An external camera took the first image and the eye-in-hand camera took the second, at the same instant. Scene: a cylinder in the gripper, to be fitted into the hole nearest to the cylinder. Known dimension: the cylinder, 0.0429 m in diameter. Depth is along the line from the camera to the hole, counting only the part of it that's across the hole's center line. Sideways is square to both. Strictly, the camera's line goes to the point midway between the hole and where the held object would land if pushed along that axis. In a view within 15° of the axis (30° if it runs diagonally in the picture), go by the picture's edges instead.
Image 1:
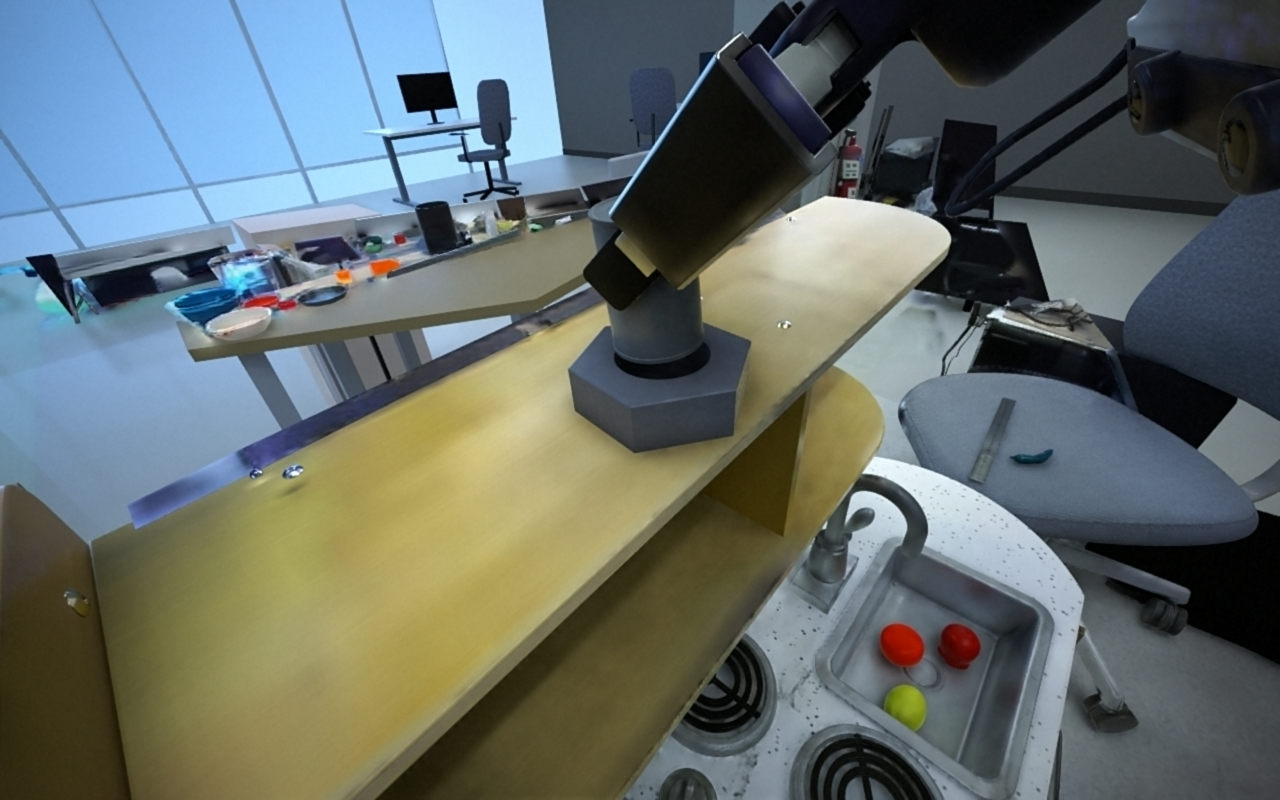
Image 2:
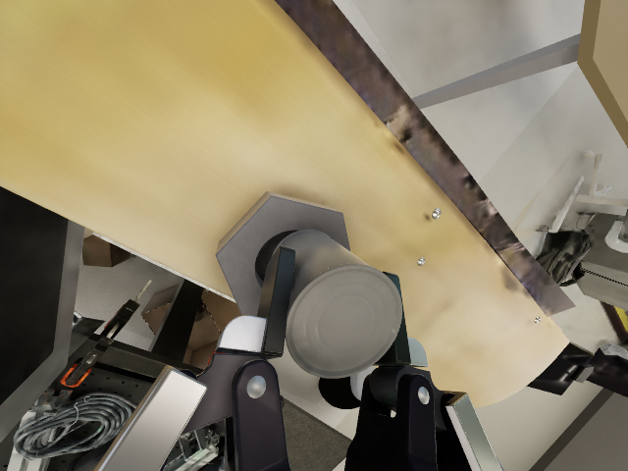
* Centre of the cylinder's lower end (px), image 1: [658, 339]
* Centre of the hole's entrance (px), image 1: [661, 353]
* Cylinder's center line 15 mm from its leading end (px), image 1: [654, 310]
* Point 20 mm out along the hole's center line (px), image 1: [660, 313]
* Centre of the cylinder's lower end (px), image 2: [306, 264]
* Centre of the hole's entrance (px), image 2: [293, 266]
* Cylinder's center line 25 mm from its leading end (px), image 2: [318, 281]
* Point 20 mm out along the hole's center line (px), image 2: [301, 281]
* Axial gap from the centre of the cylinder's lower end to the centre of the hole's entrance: 3.6 mm
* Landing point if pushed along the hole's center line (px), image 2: [305, 262]
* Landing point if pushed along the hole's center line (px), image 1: [659, 346]

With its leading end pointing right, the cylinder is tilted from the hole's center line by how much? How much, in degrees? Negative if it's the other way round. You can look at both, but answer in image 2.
0

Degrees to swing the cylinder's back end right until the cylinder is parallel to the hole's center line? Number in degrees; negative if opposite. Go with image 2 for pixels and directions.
0

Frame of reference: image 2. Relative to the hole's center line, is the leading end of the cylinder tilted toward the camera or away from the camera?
Away

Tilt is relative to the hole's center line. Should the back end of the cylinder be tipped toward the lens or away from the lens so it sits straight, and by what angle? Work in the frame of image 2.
Away from the lens, 5°

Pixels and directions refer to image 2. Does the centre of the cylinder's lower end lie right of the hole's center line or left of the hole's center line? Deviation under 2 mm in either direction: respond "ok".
Right

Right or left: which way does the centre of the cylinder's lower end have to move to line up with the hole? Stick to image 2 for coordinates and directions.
Left
